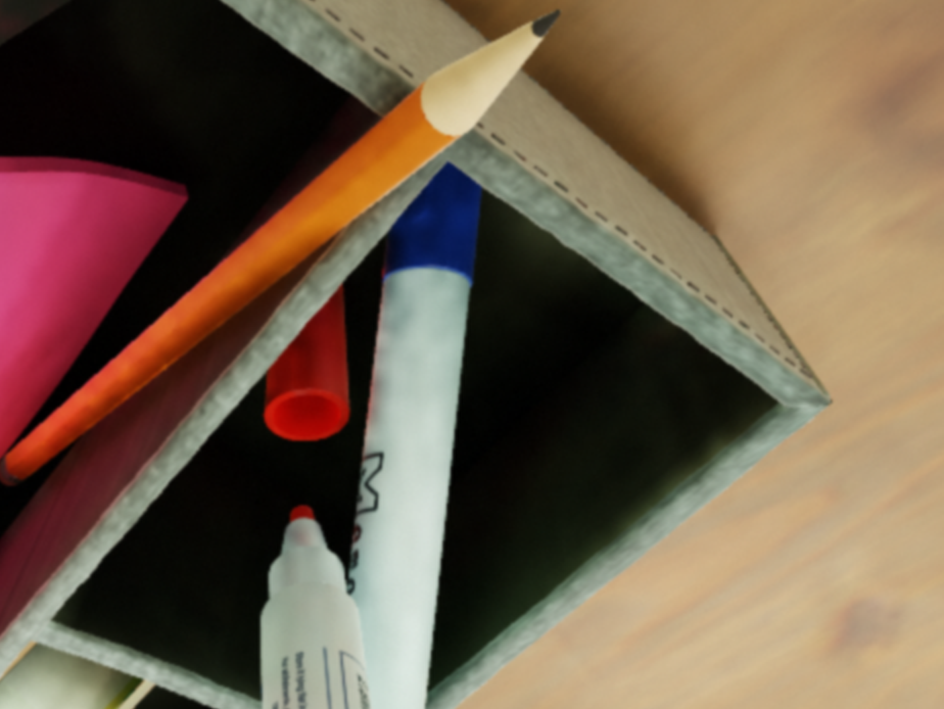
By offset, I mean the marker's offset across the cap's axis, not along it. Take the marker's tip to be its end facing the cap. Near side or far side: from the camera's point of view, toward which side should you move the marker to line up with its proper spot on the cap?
Far side

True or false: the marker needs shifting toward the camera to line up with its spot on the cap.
False

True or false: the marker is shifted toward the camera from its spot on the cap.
True

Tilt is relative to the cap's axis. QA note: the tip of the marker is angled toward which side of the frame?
Left

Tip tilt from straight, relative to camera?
22° away from the camera.
